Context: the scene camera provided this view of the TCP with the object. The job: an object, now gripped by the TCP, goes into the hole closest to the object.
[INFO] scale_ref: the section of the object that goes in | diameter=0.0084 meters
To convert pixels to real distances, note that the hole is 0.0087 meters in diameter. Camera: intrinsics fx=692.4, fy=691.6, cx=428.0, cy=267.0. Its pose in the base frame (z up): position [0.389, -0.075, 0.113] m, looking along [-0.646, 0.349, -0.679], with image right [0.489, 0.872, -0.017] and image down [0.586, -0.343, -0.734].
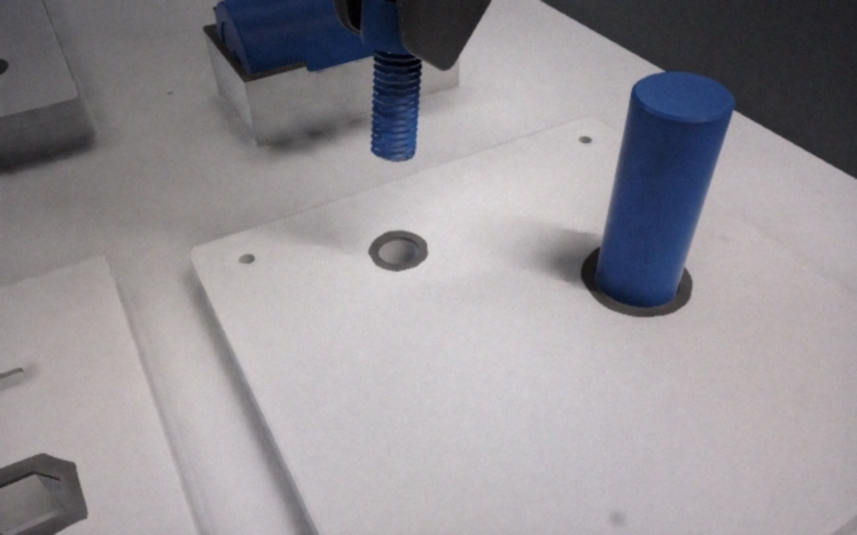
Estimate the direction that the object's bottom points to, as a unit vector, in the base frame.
[0.06, -0.16, -0.99]
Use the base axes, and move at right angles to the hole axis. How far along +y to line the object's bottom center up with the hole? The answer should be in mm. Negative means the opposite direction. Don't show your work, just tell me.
+1.2
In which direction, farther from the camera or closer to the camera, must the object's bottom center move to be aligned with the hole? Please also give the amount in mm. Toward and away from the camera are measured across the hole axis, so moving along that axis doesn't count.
3.0 mm farther
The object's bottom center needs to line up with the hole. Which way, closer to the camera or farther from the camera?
farther
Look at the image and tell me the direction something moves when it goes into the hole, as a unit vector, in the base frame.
[0.00, 0.00, -1.00]
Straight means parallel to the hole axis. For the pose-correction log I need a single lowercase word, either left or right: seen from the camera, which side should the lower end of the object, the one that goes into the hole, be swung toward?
right
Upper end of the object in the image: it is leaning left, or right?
right
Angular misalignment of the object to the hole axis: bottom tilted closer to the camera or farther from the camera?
closer
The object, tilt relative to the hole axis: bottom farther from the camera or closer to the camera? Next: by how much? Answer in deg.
7.2° closer
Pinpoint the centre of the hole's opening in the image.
(398, 250)
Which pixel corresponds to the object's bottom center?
(393, 152)
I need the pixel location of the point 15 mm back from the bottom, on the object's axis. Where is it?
(398, 72)
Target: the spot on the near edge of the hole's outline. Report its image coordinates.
(399, 264)
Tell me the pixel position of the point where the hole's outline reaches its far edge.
(397, 236)
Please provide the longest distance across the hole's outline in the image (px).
42
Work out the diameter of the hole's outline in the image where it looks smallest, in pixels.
27
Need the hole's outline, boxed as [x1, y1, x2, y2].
[377, 236, 419, 264]
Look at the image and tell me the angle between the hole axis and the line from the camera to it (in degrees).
48.8
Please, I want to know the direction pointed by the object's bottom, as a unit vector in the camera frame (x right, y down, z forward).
[-0.09, 0.81, 0.57]
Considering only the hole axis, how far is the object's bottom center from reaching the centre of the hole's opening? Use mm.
26.4 mm
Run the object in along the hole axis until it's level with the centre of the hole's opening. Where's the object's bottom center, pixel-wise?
(399, 259)
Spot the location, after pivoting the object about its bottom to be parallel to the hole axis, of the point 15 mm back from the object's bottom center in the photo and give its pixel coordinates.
(388, 77)
